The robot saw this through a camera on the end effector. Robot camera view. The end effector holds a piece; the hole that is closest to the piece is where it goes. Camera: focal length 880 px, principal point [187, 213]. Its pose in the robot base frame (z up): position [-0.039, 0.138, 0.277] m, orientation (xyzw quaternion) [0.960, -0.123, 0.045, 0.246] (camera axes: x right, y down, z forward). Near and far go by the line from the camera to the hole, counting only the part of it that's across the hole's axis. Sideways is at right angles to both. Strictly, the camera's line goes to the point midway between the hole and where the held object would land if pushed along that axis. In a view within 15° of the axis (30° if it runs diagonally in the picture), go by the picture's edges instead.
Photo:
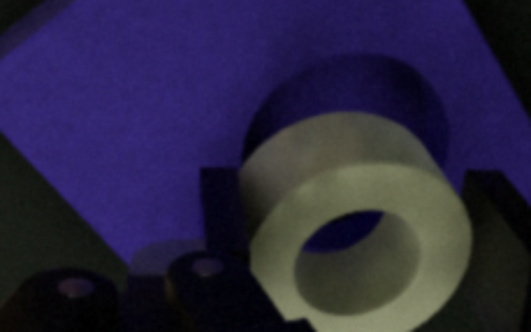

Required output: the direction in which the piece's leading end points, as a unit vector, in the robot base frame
[0.04, 0.11, -0.99]

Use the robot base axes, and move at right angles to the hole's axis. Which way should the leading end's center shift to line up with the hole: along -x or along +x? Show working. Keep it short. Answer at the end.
Move right ≈ 8.5 mm, along [0.92, 0.38, 0.00]
Move to the far side ≈ 0.5 mm, along [0.38, -0.92, 0.00]
x: 8.5 × 0.92 + 0.5 × 0.38 = 8.0 mm
Final answer: +x

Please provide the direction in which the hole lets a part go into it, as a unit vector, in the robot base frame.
[0.00, 0.00, -1.00]

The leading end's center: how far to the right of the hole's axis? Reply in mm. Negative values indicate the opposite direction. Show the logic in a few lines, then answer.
Leading end at [330, 206], hole at [346, 156]
Gap along the axis ≈ 13.8 mm
Pushed straight in, it lands at [312, 177]
Its miss has a component of 40.1 px left
Scale that way ≈ 4.7 px/mm
Offset = 40.1 / 4.7 = 8.5 mm
Final answer: -8.5

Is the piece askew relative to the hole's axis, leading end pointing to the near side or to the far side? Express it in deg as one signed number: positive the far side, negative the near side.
-5

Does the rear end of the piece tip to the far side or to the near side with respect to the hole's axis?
Far side

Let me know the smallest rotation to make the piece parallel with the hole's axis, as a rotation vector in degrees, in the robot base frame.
[-6, 2, 0]
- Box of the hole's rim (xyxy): [241, 52, 449, 249]
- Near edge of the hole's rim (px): [291, 74]
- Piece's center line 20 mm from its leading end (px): [359, 266]
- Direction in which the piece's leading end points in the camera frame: [-0.13, -0.56, 0.82]
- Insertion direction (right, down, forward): [-0.15, -0.46, 0.87]
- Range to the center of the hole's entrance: 19.3 cm
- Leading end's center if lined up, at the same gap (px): [367, 184]
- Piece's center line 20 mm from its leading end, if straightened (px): [361, 255]
